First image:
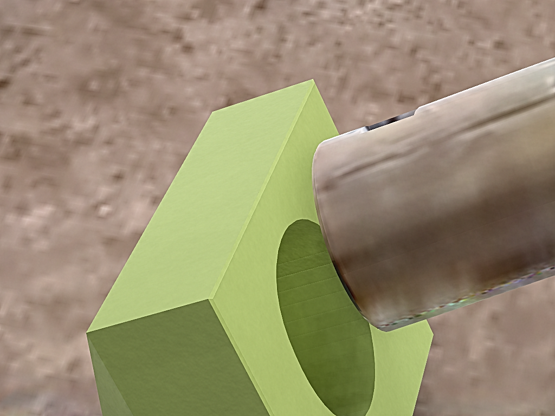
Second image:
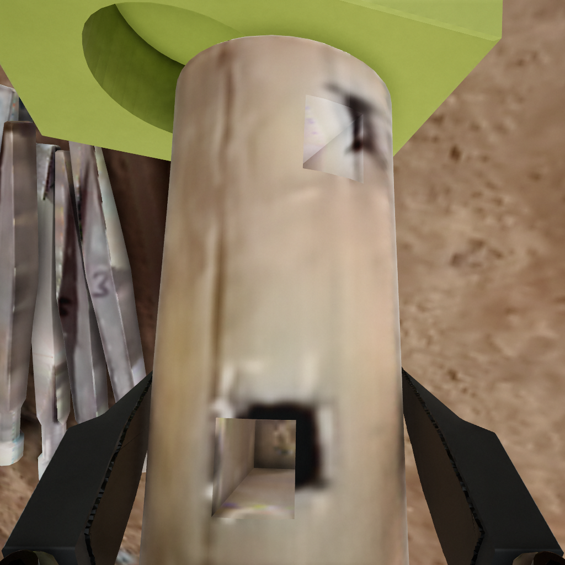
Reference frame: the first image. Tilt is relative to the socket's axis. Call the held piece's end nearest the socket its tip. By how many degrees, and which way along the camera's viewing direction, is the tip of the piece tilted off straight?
5° toward the camera
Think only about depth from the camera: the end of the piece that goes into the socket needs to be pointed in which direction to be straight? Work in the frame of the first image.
Away from the camera
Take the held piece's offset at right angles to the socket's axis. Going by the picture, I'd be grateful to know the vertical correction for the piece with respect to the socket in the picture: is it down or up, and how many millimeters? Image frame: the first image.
Down, 22.7 mm
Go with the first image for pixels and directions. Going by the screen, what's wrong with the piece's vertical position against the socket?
It's high
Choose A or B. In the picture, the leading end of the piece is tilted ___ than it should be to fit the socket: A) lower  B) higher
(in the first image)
A
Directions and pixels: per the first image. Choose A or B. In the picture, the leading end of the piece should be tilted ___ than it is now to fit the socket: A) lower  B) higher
B
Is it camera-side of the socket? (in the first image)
No.
